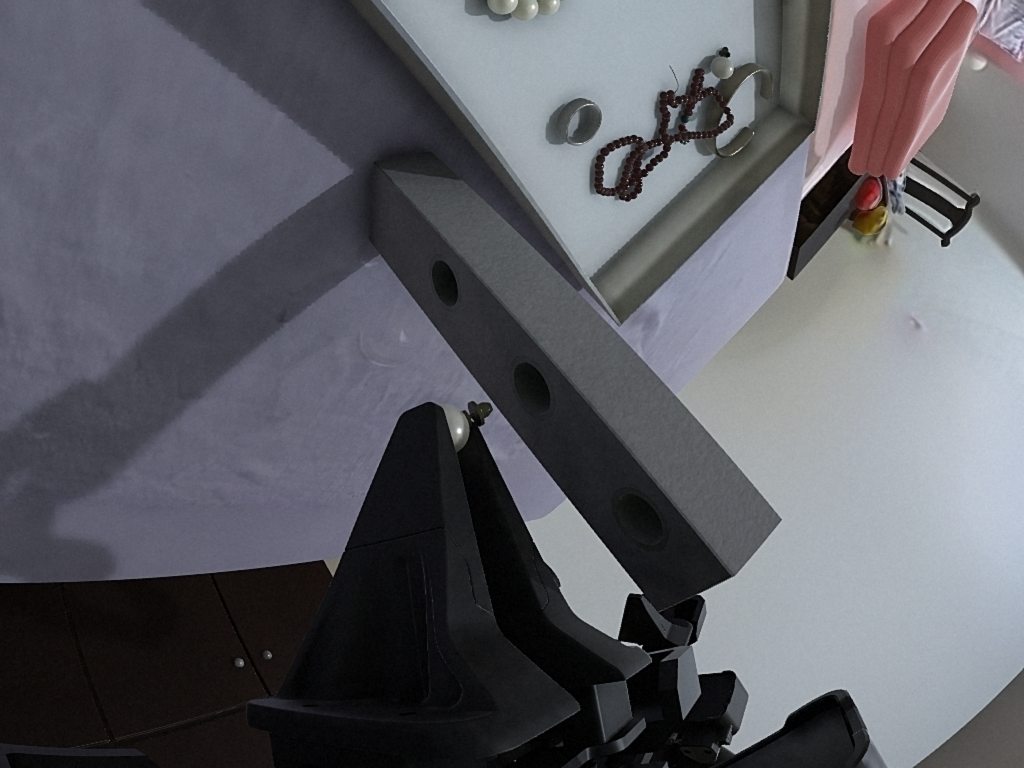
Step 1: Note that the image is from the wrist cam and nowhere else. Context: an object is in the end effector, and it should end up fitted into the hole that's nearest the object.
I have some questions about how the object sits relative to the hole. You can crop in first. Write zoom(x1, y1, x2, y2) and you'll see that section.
zoom(430, 300, 610, 480)
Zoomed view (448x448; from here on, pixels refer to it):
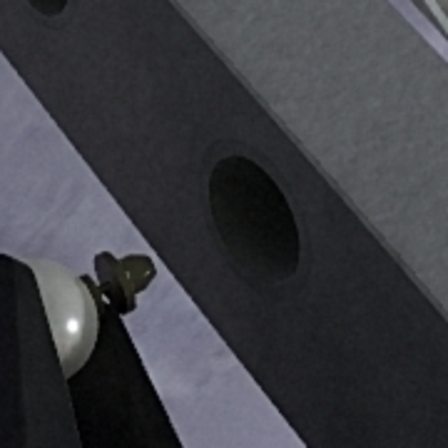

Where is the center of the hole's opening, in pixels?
[252, 220]

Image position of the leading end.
[152, 264]

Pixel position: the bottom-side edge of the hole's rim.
[283, 284]

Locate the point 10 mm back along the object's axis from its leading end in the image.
[67, 306]

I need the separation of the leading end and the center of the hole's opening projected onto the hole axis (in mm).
13 mm

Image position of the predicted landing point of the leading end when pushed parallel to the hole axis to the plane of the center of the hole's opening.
[250, 216]

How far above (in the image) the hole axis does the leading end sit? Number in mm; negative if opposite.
0

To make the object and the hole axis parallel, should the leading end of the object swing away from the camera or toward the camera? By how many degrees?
away, 7.8°

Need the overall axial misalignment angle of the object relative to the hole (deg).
7.8°
